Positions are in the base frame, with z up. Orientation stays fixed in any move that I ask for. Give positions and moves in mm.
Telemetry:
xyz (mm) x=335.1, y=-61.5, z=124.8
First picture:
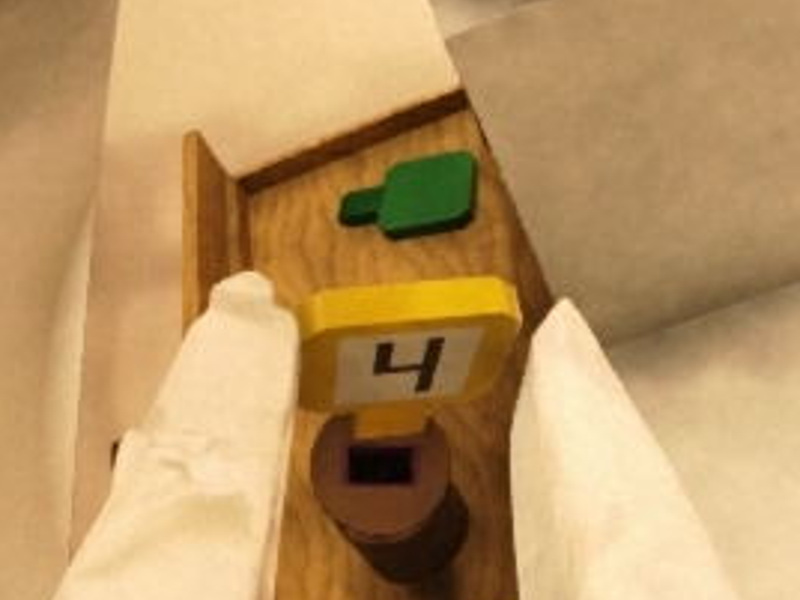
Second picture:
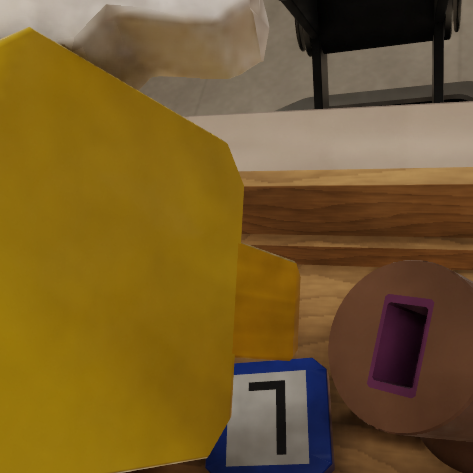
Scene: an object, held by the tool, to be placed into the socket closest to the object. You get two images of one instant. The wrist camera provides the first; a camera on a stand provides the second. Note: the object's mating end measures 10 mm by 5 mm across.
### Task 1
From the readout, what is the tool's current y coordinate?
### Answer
-61.5 mm
